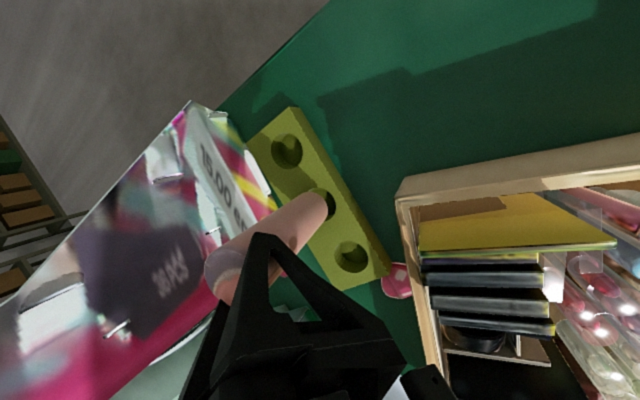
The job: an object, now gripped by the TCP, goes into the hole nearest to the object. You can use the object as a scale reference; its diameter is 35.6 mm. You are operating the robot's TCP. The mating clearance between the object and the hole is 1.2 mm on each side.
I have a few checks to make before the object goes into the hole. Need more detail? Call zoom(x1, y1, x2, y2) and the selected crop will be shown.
zoom(240, 160, 360, 280)
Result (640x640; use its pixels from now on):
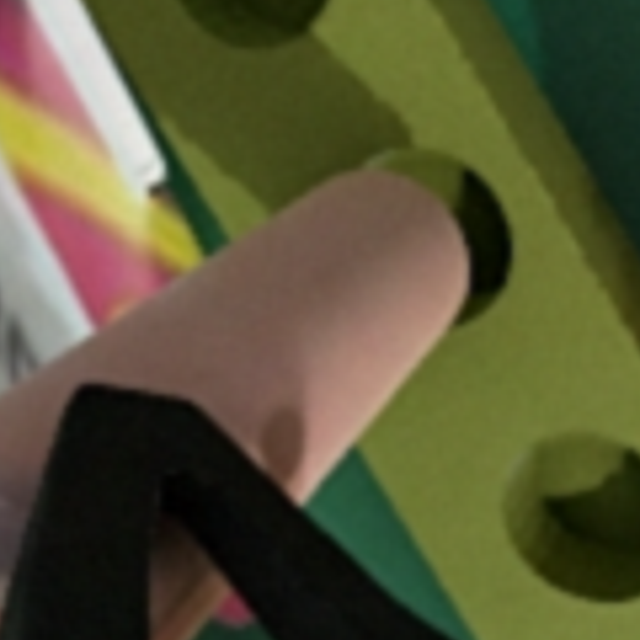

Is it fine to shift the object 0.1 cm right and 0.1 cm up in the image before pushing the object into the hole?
No. That move goes the wrong way. Swing the object's rear end 5° left, pivoting on its leading end. Move the object 0.1 cm right and 0.1 cm down in the image. Then push it straight in.
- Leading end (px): [378, 260]
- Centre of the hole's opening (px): [421, 240]
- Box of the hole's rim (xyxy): [335, 148, 511, 329]
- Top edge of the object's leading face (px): [378, 167]
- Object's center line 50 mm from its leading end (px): [272, 355]
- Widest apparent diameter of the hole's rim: 191 px
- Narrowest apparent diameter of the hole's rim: 167 px
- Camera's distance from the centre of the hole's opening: 26.4 cm
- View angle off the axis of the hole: 28°
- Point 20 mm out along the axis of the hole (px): [381, 272]
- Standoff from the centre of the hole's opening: 1.8 cm
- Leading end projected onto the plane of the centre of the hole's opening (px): [415, 232]
